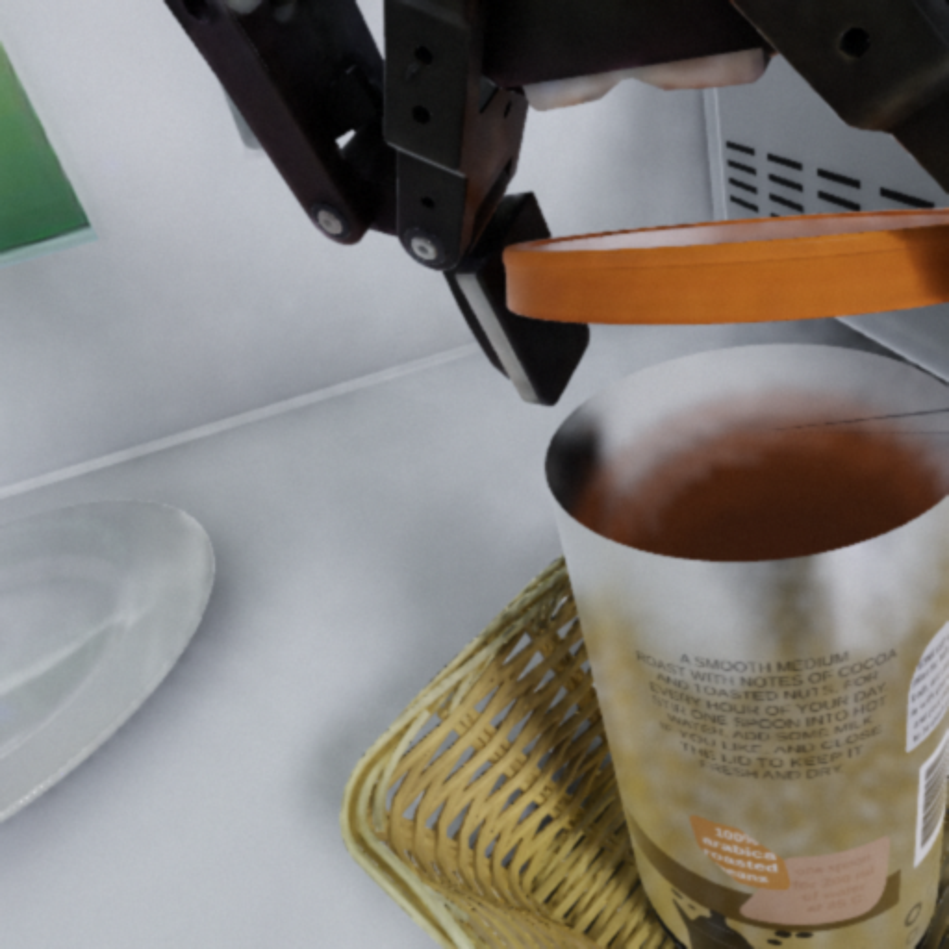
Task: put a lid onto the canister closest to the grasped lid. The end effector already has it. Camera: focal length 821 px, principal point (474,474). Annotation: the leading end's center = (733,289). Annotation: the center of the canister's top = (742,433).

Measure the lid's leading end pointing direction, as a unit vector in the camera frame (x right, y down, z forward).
[0.08, 0.95, 0.31]
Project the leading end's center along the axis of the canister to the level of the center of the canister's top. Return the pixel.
(744,422)
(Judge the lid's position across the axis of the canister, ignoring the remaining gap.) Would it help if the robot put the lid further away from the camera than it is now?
No
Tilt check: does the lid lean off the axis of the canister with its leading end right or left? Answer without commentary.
left
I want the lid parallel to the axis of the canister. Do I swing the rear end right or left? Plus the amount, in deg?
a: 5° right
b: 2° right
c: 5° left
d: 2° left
c
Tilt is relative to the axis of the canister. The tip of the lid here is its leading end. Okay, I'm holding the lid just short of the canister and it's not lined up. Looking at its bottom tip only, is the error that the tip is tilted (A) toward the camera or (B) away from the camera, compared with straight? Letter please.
A
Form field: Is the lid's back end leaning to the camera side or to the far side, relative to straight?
The back end leans 15° to the far side.
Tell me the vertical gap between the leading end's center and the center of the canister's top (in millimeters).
26.0
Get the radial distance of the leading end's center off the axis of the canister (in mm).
3.7
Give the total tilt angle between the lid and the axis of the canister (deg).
16
